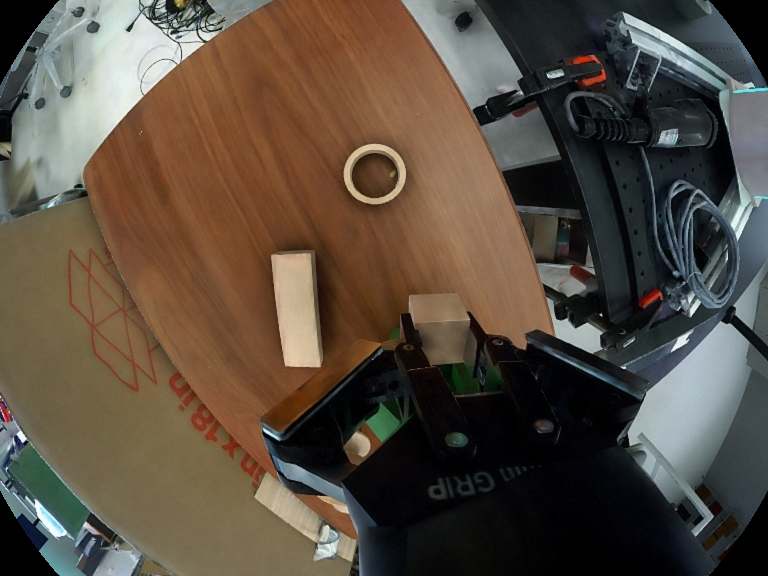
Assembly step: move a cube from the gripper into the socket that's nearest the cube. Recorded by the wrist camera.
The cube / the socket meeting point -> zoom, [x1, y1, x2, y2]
[370, 270, 520, 420]
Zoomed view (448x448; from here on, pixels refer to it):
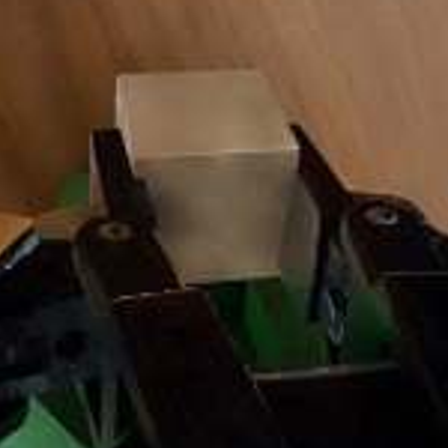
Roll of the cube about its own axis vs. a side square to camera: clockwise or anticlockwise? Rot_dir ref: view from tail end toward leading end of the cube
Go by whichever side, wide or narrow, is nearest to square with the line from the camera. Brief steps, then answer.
Across its leading end, its midline runs from (120, 238) to (261, 230)
Square to the camera, that would run from (120, 228) to (263, 240)
So it's rolled about 13° anticlockwise
Final answer: Anticlockwise
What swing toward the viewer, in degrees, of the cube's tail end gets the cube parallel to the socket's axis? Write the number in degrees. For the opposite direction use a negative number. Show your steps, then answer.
Leading end at (192, 234)
20 mm back along its center line: (199, 148)
If it were straight, that would be at (198, 139)
The difference has a component of 7.0 px toward the viewer
At about 2.07 px/mm, that's 7.0 / 2.07 = 3.4 mm
Its tail end leans asin(3.4 / 20) = 10° that way, so its leading end points away from the viewer
Final answer: -10
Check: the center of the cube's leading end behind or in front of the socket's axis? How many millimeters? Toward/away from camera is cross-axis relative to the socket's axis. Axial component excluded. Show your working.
Leading end at (192, 234), socket at (185, 319)
Gap along the axis ≈ 14.6 mm
Pushed straight in, it lands at (187, 298)
Its miss has a component of 21.5 px away from the viewer
Scale that way ≈ 2.72 px/mm
Offset = 21.5 / 2.72 = 7.9 mm
Final answer: 7.9 mm behind
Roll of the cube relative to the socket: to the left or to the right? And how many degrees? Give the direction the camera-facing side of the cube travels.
1 degree right
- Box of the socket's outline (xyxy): [96, 272, 288, 375]
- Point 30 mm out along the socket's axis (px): (195, 180)
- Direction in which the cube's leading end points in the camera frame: [0.02, 0.89, 0.45]
